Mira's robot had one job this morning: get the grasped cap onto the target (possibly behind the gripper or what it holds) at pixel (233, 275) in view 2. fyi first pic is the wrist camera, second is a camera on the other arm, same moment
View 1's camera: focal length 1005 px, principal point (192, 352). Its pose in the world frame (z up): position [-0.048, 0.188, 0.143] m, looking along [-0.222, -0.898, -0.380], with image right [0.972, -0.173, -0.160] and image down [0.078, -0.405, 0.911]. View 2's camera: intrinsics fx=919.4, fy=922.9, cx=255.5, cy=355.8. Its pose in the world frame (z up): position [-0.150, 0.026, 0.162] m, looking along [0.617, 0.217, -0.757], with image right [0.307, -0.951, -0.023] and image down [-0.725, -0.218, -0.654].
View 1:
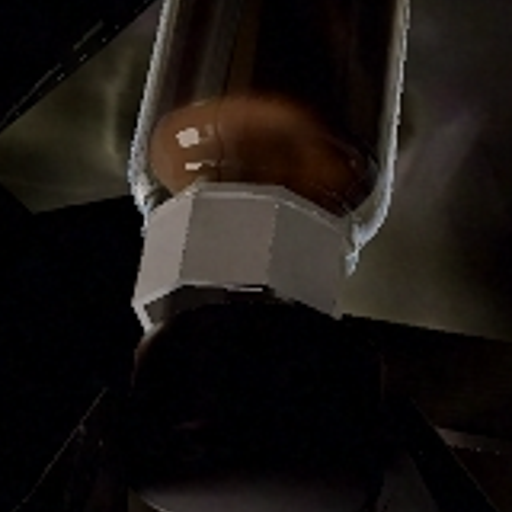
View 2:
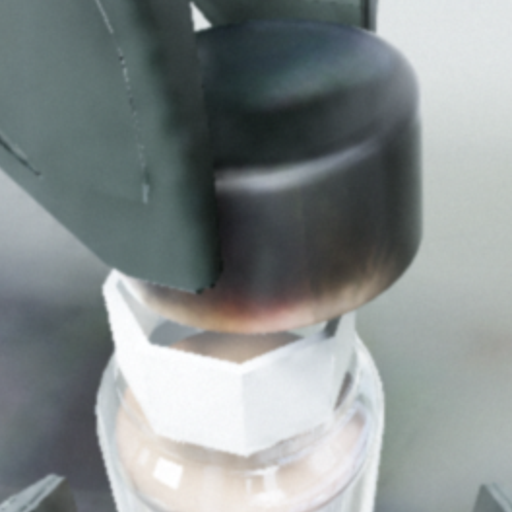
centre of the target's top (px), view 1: (236, 329)
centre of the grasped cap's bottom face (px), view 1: (258, 368)
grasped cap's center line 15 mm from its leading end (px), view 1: (251, 461)
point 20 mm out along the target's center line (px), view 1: (216, 459)
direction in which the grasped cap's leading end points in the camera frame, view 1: [0.10, -0.86, 0.51]
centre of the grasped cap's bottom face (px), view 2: (267, 234)
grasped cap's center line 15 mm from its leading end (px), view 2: (252, 120)
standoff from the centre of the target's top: 5 mm
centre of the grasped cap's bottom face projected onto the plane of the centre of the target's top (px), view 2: (267, 261)
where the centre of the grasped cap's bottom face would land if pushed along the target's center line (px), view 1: (262, 341)
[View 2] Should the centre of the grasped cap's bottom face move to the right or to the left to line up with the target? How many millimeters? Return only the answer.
left, 4 mm
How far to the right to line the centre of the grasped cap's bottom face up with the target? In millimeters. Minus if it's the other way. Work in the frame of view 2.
-4
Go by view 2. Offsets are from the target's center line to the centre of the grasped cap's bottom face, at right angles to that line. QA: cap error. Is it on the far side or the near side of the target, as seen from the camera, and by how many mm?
Far side, 2 mm
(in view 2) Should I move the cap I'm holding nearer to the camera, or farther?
I should move it nearer.
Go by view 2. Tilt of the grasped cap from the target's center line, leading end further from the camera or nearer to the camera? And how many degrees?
nearer, 6.9°
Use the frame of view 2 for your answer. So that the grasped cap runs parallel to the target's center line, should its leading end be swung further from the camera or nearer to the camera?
further
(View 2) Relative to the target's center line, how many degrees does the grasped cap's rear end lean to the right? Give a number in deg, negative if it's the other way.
-5.1
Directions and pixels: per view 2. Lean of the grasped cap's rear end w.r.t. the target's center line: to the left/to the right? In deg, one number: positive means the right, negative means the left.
-5.1
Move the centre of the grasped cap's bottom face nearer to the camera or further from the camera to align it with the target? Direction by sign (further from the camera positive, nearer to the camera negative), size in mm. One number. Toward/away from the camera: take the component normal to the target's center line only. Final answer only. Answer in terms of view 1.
-3
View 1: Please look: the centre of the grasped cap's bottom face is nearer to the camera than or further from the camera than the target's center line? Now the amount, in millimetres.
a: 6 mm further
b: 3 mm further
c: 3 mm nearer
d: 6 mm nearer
b
